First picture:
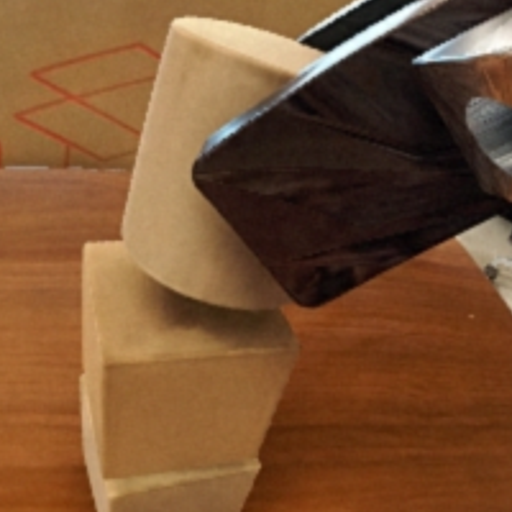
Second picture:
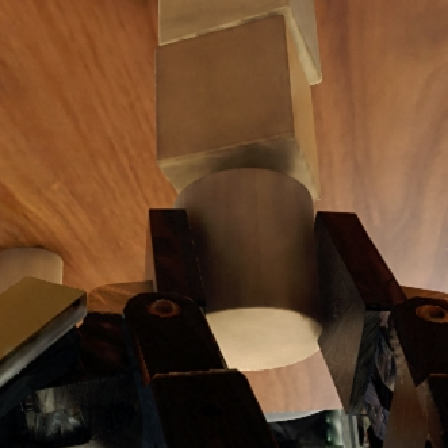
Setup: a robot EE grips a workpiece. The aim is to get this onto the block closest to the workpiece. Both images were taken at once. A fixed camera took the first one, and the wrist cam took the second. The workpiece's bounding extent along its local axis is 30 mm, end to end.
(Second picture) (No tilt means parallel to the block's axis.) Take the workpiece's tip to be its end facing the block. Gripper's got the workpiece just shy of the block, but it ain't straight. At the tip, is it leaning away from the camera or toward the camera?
Away
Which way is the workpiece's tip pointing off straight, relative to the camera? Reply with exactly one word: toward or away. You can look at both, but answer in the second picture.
away
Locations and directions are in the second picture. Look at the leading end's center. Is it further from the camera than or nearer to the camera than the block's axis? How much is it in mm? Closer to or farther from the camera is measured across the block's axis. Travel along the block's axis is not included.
Nearer, 3.8 mm
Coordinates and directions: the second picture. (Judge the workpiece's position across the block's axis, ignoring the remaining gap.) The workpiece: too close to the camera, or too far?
Too close
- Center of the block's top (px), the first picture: (184, 288)
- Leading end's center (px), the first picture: (218, 247)
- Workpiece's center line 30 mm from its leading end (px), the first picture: (291, 52)
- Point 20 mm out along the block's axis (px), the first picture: (207, 170)
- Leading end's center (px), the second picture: (241, 207)
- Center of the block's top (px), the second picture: (241, 182)
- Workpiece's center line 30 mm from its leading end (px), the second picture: (250, 341)
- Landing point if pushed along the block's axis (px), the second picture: (239, 174)
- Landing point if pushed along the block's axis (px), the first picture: (209, 289)
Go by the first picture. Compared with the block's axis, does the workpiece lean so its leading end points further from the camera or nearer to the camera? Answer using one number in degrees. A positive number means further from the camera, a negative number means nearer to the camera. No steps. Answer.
-1
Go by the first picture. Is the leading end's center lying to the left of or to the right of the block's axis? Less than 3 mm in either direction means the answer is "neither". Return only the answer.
Right
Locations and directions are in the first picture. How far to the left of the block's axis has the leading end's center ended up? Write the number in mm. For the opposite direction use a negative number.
-3.8
